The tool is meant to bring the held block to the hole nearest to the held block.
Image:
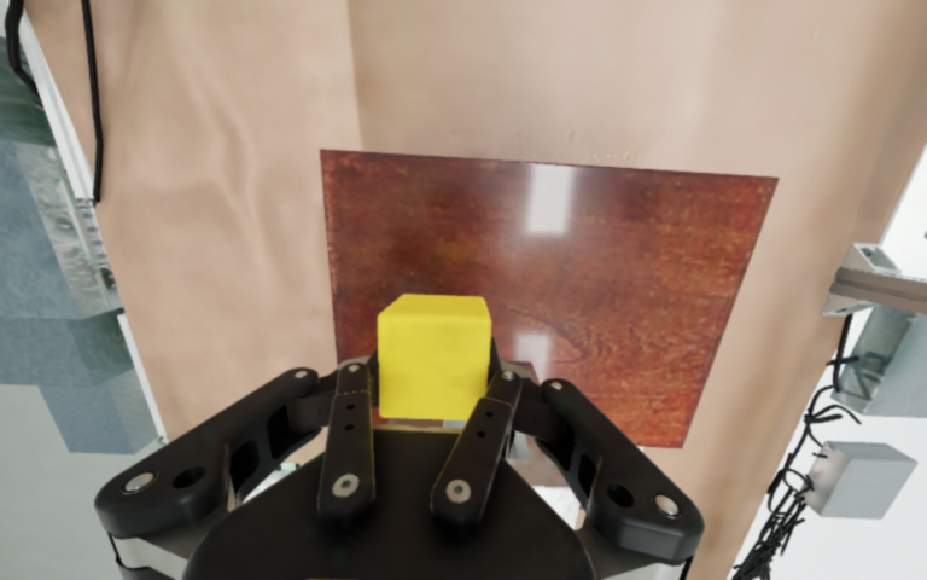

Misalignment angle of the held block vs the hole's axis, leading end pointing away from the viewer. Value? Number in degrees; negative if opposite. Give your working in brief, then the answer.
Leading end at (437, 393)
50 mm back along its center line: (439, 304)
If it were straight, that would be at (438, 307)
The difference has a component of 4.8 px away from the viewer
At about 0.72 px/mm, that's 4.8 / 0.72 = 6.7 mm
Its tail end leans asin(6.7 / 50) = 8° that way, so its leading end points toward the viewer
Final answer: -8
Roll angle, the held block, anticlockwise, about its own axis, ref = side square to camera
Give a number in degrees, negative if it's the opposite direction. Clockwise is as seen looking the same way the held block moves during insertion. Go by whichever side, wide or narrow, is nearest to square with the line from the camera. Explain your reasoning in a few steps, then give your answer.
Across its leading end, its midline runs from (392, 391) to (482, 395)
Square to the camera, that would run from (391, 393) to (482, 393)
So it's rolled about 5° clockwise
Final answer: -5
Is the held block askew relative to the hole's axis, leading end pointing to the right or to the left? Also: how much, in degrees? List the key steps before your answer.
Leading end at (437, 393)
50 mm back along its center line: (439, 304)
If it were straight, that would be at (438, 307)
The difference has a component of 0.7 px to the left
At about 1.97 px/mm, that's 0.7 / 1.97 = 0.4 mm
Its tail end leans asin(0.4 / 50) = 0° that way
Final answer: 0°
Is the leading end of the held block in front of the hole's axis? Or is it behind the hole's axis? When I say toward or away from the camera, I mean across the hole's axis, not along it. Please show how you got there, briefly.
Leading end at (437, 393), hole at (483, 423)
Gap along the axis ≈ 36.0 mm
Pushed straight in, it lands at (436, 445)
Its miss has a component of 24.5 px toward the viewer
Scale that way ≈ 1.26 px/mm
Offset = 24.5 / 1.26 = 19.4 mm
Final answer: In front
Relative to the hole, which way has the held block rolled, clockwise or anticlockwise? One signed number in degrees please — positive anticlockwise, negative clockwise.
0
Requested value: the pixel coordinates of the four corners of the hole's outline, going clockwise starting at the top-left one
(446, 396), (516, 399), (531, 459), (439, 455)
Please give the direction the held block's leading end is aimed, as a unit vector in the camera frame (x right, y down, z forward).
[-0.04, 0.99, 0.16]
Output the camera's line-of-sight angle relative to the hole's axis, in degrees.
48
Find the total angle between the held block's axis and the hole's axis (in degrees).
8
